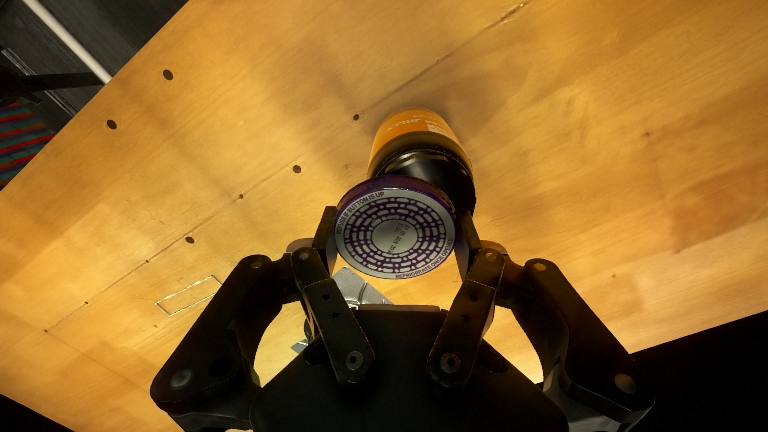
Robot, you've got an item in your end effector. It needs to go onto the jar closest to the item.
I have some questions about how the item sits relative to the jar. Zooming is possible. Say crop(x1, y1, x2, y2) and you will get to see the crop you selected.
crop(240, 110, 540, 410)
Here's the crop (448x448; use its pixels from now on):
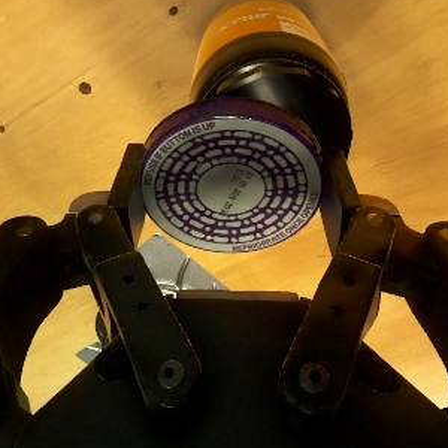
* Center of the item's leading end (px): [230, 175]
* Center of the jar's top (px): [273, 146]
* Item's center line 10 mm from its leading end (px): [230, 193]
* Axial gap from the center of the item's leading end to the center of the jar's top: 11 mm
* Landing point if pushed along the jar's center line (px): [230, 160]
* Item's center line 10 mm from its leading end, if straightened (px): [230, 189]

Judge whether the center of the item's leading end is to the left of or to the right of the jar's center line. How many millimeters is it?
17 mm left

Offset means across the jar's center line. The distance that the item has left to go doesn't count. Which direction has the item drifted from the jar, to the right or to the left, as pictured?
It has drifted to the left.

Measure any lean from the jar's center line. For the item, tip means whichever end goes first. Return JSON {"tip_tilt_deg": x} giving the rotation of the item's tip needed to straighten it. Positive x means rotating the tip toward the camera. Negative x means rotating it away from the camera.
{"tip_tilt_deg": -10}

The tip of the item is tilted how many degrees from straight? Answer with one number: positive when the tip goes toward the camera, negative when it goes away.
+10°

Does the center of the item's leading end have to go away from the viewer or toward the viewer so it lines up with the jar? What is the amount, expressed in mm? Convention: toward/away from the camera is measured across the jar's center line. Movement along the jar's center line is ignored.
5 mm toward

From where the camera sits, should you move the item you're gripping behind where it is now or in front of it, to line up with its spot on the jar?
In front
